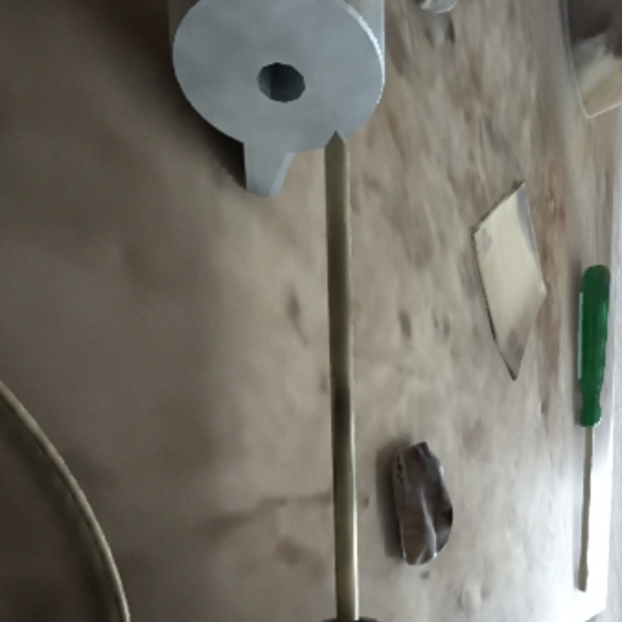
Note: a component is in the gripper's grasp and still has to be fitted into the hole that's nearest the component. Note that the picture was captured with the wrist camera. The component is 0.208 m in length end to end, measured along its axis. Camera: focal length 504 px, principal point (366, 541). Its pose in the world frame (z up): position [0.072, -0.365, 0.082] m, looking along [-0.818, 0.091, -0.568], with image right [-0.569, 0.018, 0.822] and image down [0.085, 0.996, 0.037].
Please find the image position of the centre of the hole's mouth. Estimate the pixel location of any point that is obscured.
(281, 83)
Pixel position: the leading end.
(336, 130)
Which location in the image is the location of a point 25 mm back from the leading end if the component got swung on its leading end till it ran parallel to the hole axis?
(339, 295)
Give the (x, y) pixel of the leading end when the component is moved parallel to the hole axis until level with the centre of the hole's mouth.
(335, 94)
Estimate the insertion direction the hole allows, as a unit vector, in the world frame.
[0.00, -1.00, 0.00]
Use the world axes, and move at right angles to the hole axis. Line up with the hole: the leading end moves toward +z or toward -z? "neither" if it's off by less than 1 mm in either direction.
-z
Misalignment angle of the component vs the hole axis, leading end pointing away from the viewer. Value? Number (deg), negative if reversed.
-1
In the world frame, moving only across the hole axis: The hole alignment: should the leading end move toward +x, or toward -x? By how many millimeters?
6.5 mm +x
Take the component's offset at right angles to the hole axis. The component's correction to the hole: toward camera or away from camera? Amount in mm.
Toward camera, 1.6 mm.
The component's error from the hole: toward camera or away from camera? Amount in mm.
Away from camera, 1.6 mm.
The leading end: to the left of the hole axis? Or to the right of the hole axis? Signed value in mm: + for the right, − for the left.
+8.2
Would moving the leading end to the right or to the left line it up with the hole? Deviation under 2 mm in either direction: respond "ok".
left
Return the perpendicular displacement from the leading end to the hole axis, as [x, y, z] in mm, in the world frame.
[6.5, 0.0, -5.3]
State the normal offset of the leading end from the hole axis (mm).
8.4
